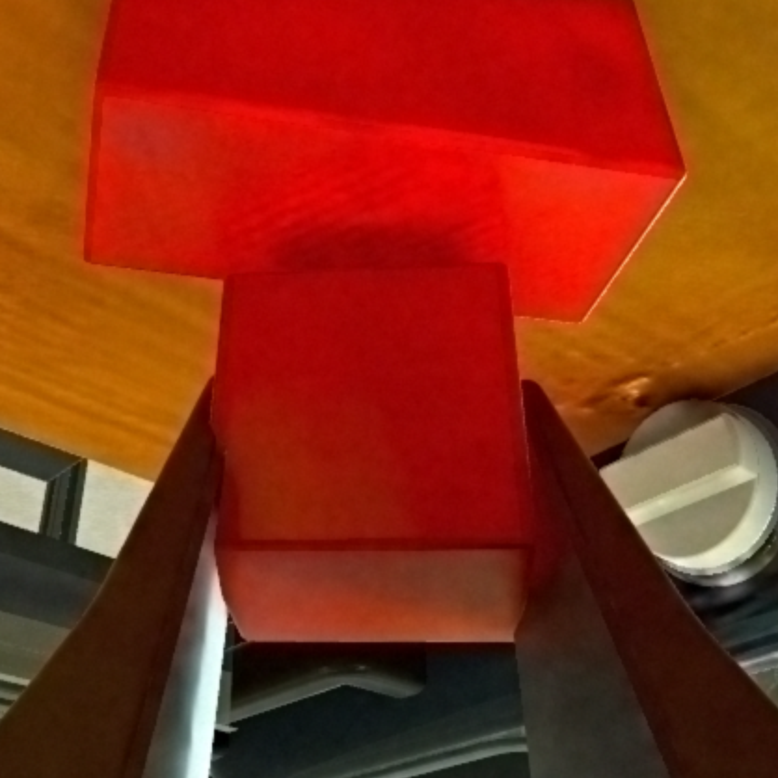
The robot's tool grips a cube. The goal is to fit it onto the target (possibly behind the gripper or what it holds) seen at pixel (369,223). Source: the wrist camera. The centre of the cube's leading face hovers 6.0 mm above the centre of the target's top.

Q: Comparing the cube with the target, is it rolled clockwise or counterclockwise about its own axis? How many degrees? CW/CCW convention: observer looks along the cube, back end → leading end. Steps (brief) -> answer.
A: Across its leading end, its midline runs from [241, 340] to [504, 332]
Matched to the target, that would run from [241, 320] to [496, 352]
So it's rolled about 17° counterclockwise
So: 17° counterclockwise

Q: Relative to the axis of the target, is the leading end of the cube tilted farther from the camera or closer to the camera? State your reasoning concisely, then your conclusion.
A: Leading end at [371, 336]
20 mm back along its center line: [373, 506]
If it were straight, that would be at [378, 502]
The difference has a component of 4.6 px farther from the camera
At about 4.28 px/mm, that's 4.6 / 4.28 = 1.1 mm
Its back end leans asin(1.1 / 20) = 3° that way, so its leading end points closer to the camera
So: closer

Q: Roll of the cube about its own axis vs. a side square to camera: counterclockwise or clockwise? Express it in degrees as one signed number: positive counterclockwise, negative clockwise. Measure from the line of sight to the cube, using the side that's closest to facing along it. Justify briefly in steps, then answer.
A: Across its leading end, its midline runs from [241, 340] to [504, 332]
Square to the camera, that would run from [240, 337] to [504, 336]
So it's rolled about 3° counterclockwise
So: 3

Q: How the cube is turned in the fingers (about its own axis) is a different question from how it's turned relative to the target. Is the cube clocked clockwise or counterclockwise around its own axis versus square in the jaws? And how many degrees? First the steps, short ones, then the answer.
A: Across its leading end, its midline runs from [241, 340] to [504, 332]
Square in the fingers, that would run from [240, 333] to [503, 340]
So it's rolled about 6° counterclockwise
So: 6° counterclockwise

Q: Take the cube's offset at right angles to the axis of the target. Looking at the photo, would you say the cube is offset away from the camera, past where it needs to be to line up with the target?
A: Yes

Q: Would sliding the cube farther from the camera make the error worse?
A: Yes

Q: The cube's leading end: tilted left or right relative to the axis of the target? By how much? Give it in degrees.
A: 1° right
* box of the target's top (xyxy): [79, 84, 695, 329]
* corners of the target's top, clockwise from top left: [91, 84], [695, 173], [583, 329], [79, 267]
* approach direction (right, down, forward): [0.01, -0.76, 0.65]
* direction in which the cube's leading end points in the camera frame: [0.03, -0.79, 0.61]
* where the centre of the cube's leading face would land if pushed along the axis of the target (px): [369, 293]
